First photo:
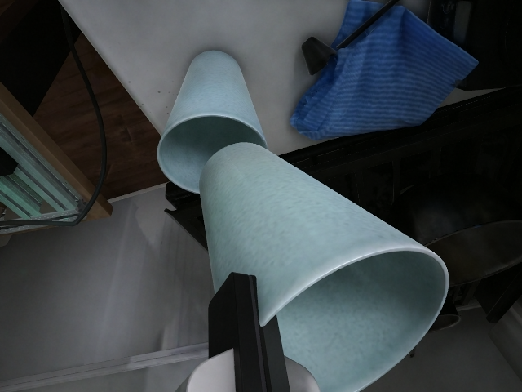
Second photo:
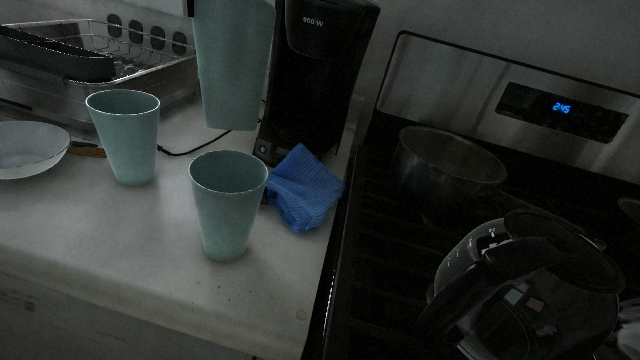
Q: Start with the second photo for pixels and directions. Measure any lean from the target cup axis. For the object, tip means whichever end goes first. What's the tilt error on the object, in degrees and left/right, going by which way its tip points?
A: 2° right
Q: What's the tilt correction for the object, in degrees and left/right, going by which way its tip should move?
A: 2° left
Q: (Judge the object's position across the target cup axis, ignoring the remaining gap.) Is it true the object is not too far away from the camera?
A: No
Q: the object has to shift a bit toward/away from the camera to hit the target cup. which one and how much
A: toward, 26.3 mm
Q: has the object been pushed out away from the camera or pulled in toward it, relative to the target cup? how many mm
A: pushed out away from the camera, 26.3 mm
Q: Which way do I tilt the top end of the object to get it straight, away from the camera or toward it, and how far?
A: Toward the camera, 24 degrees
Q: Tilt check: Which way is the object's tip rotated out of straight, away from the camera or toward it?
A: The tip is rotated 24° toward the camera.
